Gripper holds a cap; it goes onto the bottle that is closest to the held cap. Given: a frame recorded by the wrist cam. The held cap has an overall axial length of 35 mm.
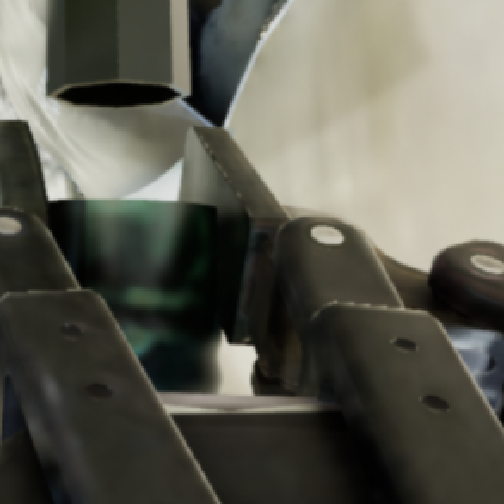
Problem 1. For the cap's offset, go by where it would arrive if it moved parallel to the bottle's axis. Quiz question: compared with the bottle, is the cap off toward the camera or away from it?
Toward it
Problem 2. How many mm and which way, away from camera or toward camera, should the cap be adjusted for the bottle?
10.8 mm away from the camera.
